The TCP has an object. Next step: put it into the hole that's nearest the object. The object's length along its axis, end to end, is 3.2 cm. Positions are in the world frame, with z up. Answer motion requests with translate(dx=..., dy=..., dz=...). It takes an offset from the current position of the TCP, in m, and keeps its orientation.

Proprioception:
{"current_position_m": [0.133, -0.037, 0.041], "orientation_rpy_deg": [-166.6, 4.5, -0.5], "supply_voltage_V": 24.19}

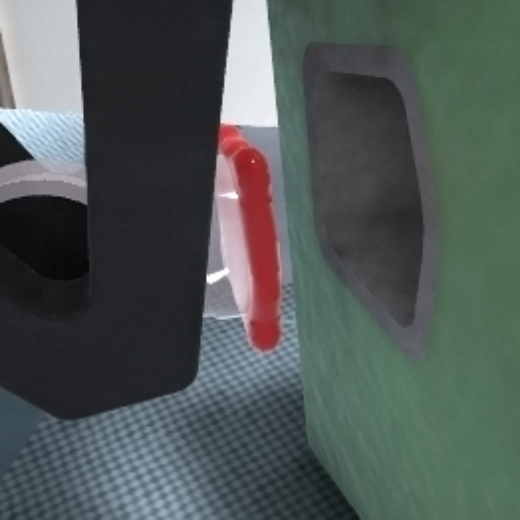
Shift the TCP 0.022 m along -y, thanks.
translate(dx=0.000, dy=-0.022, dz=0.000)
